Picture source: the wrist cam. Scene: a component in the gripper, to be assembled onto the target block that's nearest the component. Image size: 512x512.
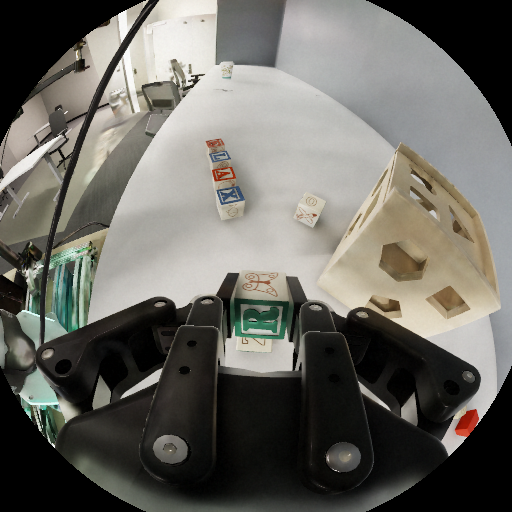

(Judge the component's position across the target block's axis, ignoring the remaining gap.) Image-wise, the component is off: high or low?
High
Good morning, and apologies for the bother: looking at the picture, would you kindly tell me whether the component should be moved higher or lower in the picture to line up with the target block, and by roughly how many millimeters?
Lower, by 4.0 mm
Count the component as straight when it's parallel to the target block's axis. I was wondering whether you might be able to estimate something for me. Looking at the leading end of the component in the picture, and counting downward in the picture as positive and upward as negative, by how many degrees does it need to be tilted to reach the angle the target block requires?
-36.1°
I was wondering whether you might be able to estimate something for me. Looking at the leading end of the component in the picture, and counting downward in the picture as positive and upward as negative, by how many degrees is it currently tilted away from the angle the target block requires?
+36.1°
